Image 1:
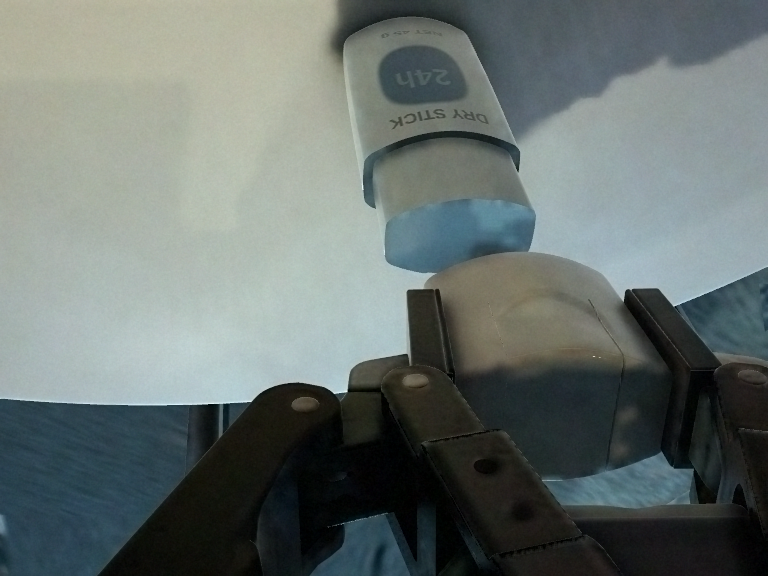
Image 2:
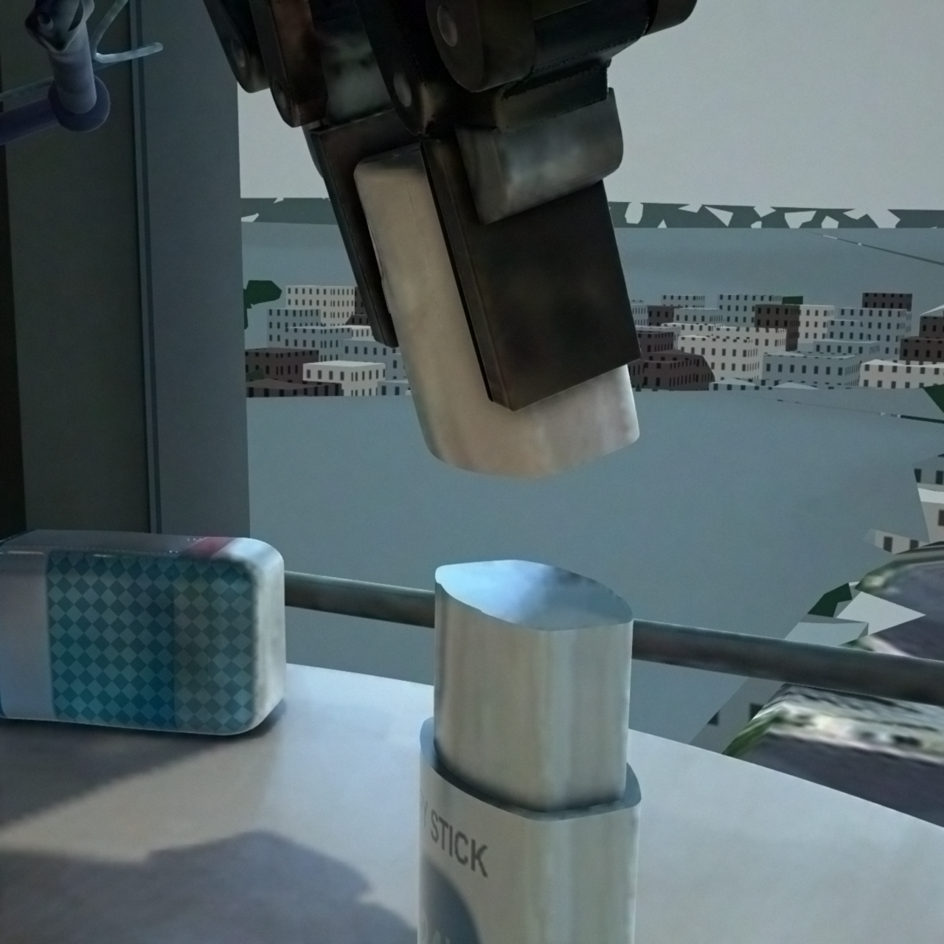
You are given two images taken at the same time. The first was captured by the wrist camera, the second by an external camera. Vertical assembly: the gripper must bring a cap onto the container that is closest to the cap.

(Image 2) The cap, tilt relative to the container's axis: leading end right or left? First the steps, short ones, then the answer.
Leading end at [526, 429]
10 mm back along its center line: [512, 370]
If it were straight, that would be at [527, 366]
The difference has a component of 15.1 px left
At about 6.39 px/mm, that's 15.1 / 6.39 = 2.4 mm
Its back end leans asin(2.4 / 10) = 14° that way, so its leading end points right
Answer: right

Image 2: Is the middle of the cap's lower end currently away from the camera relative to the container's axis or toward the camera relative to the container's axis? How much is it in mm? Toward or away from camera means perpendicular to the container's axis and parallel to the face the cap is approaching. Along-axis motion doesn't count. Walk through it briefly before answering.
Image 2: leading end at [526, 429], container at [528, 589]
Image 1: leading end at [514, 308], container at [460, 238]
Let g be the gap along the axis, d the offset away from image 2's camera, and s the offset to the right in image 2
s ≈ -1.1 mm
In image 2 it looks 25.3 mm out along the axis: 0.97 g + 0.25 d = 25.3
In image 1 it looks 7.6 mm across the axis (right is positive): 0.73 d - 0.68 s = 7.6
Solving: g = 23.7 mm, d = 9.4 mm
Answer: away, 9.4 mm

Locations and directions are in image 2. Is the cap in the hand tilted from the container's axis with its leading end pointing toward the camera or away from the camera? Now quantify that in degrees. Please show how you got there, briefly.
If it were straight, the cap would be seen about 83° from end-on
It's seen about 70° from end-on
Its back end leans 83 - 70 = 13° toward the camera, so its leading end points away from the camera
Answer: away, 13 degrees

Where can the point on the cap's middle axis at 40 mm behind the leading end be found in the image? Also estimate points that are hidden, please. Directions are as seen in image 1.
[551, 404]

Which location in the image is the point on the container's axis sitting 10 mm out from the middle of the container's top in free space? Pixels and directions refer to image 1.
[467, 263]

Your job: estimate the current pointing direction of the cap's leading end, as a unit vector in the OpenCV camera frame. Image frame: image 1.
[-0.03, -0.44, 0.90]

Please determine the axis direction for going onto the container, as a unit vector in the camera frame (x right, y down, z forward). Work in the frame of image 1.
[-0.12, -0.69, 0.71]

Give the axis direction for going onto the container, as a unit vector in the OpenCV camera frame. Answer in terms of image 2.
[-0.02, 0.99, 0.16]

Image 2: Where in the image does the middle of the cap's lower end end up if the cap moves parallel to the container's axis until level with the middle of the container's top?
[522, 574]

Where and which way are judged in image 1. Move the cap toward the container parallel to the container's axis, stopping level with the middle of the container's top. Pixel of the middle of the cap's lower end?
[492, 245]
